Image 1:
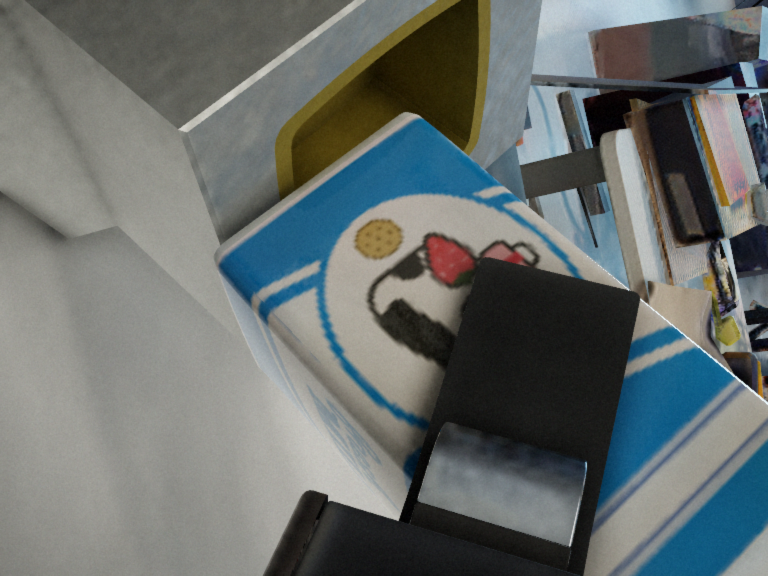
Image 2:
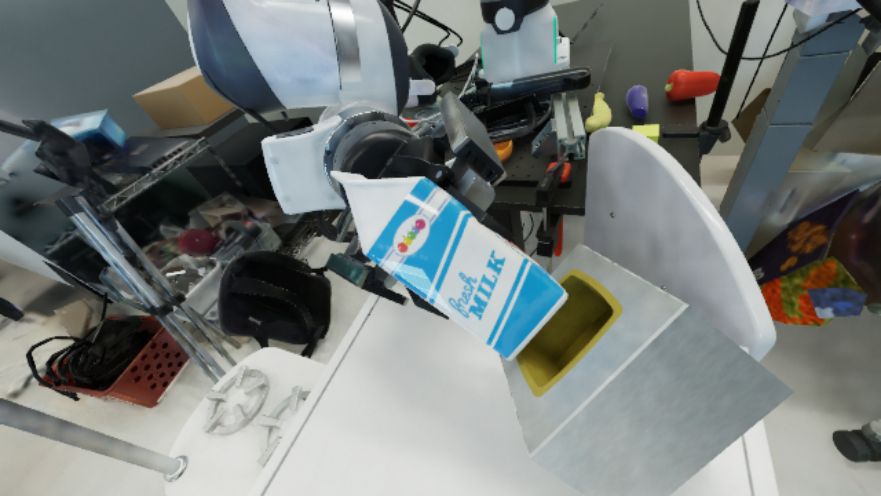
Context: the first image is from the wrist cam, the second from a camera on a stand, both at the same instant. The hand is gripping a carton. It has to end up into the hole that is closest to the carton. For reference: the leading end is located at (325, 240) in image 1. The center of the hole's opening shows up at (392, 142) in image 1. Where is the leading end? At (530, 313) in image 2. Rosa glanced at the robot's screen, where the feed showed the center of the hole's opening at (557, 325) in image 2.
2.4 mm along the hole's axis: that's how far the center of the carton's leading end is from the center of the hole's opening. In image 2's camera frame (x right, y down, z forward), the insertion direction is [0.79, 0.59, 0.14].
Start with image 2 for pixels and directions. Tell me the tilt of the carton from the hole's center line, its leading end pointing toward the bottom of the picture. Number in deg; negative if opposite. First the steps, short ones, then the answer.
Leading end at (530, 313)
50 mm back along its center line: (446, 249)
If it were straight, that would be at (446, 251)
The difference has a component of 1.1 px toward the top of the picture
At about 2.2 px/mm, that's 1.1 / 2.2 = 0.5 mm
Its tail end leans asin(0.5 / 50) = 1° that way, so its leading end points toward the bottom of the picture
=> 1
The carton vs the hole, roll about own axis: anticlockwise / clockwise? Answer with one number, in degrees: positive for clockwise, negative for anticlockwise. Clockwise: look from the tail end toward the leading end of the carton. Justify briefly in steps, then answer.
Across its leading end, its midline runs from (504, 342) to (557, 282)
Matched to the hole, that would run from (504, 342) to (557, 283)
So it's rolled about 2° anticlockwise
=> -2
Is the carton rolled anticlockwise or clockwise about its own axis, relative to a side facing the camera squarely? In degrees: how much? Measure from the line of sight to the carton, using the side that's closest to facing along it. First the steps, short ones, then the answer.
Across its leading end, its midline runs from (504, 342) to (557, 282)
Square to the camera, that would run from (505, 345) to (554, 281)
So it's rolled about 10° clockwise
=> clockwise, 10°
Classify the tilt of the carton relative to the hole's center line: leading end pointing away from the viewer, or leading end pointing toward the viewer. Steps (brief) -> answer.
If it were straight, the carton would be seen about 63° from end-on
It's seen about 67° from end-on
Its tail end leans 67 - 63 = 4° away from the viewer, so its leading end points toward the viewer
=> toward
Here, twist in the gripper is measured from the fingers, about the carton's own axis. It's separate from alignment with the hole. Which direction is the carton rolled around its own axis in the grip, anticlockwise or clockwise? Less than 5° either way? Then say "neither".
neither
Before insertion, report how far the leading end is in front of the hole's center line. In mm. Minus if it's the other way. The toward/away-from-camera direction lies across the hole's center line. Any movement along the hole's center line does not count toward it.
-19.9
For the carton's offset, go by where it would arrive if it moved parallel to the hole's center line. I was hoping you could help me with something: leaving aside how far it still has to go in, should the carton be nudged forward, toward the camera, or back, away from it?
forward
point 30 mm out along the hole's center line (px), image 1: (530, 244)
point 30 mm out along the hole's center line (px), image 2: (501, 283)
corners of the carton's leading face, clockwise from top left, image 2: (545, 271), (572, 296), (511, 364), (499, 325)
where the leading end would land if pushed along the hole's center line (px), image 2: (534, 316)
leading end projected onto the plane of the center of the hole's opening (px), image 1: (315, 232)
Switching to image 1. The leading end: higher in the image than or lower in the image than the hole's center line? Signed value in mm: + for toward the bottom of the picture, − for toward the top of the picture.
20.0
